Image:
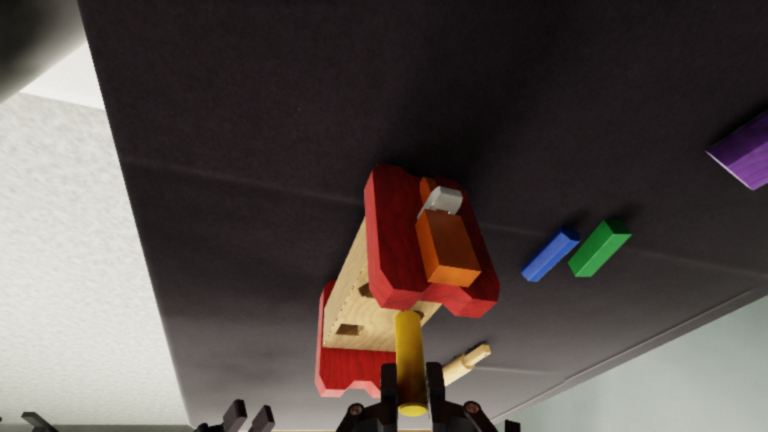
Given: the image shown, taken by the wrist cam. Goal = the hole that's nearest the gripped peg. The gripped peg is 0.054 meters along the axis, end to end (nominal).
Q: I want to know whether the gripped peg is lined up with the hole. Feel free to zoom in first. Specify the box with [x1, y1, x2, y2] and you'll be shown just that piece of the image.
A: [300, 270, 460, 430]
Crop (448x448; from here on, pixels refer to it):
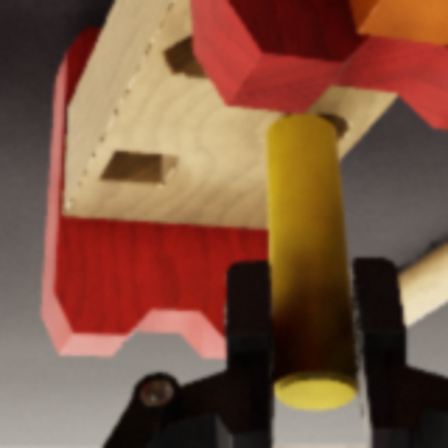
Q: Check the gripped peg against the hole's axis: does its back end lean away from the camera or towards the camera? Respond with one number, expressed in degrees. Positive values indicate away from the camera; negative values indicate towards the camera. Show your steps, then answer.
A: If it were straight, the gripped peg would be seen about 64° from end-on
It's seen about 57° from end-on
Its back end leans 64 - 57 = 7° towards the camera, so its leading end points away from the camera
=> -7
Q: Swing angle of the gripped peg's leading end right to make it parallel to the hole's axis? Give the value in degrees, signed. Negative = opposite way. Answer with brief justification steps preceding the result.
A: Leading end at x=301, y=131
50 mm back along its center line: x=315, y=371
If it were straight, that would be at x=334, y=381
The difference has a component of 17.2 px left
At about 5.45 px/mm, that's 17.2 / 5.45 = 3.2 mm
Its back end leans asin(3.2 / 50) = 4° that way, so its leading end points right
=> -4
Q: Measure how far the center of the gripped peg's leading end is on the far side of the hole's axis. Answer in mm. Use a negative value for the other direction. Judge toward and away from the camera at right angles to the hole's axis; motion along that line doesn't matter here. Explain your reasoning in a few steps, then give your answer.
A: Leading end at x=301, y=131, hole at x=314, y=131
Gap along the axis ≈ 1.5 mm
Pushed straight in, it lands at x=300, y=124
Its miss has a component of 8.7 px towards the camera
Scale that way ≈ 2.08 px/mm
Offset = 8.7 / 2.08 = 4.2 mm
=> -4.2
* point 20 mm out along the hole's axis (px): x=326, y=219
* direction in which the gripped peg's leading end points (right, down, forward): [0.00, -0.64, 0.77]
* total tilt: 8°
